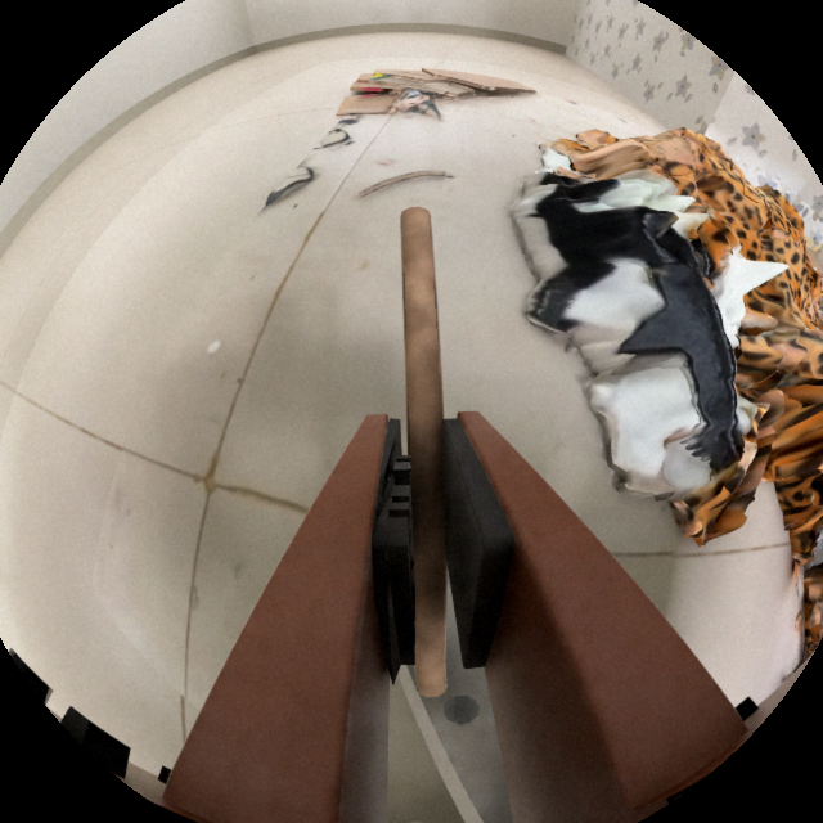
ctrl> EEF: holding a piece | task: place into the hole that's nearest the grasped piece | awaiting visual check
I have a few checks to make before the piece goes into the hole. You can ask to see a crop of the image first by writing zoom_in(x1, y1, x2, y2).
zoom_in(330, 590, 510, 770)
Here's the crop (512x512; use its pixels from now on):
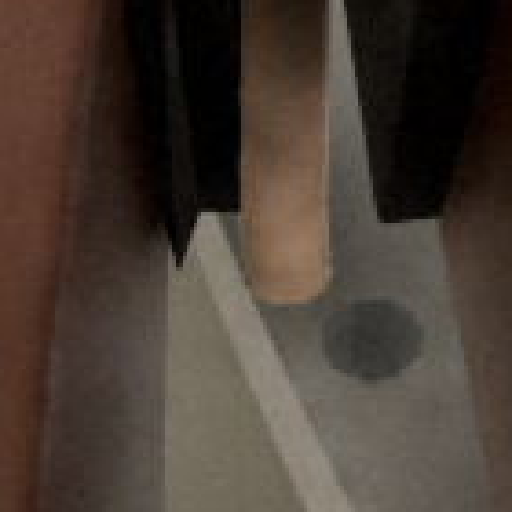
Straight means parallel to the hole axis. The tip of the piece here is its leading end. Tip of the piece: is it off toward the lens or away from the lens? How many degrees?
Toward the lens, 15°
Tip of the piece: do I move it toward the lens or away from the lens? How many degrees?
Away from the lens, 15°
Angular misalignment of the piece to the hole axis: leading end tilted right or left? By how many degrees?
right, 3 deg
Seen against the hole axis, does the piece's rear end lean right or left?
left
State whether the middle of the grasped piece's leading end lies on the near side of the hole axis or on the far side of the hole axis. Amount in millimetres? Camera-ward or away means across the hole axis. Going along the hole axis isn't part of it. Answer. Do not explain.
far side, 3.1 mm
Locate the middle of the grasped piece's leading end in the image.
(288,277)
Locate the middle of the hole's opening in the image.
(372,339)
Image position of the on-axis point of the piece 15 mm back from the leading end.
(285,151)
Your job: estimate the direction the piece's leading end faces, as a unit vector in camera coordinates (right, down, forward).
[0.04, 0.99, -0.09]
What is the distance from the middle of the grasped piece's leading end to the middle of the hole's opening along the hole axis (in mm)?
6.3 mm
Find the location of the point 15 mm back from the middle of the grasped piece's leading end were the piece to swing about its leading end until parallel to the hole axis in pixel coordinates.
(289,185)
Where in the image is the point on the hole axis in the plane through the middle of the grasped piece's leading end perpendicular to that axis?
(377,309)
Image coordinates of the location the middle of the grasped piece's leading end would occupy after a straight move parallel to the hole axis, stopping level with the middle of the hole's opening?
(287,309)
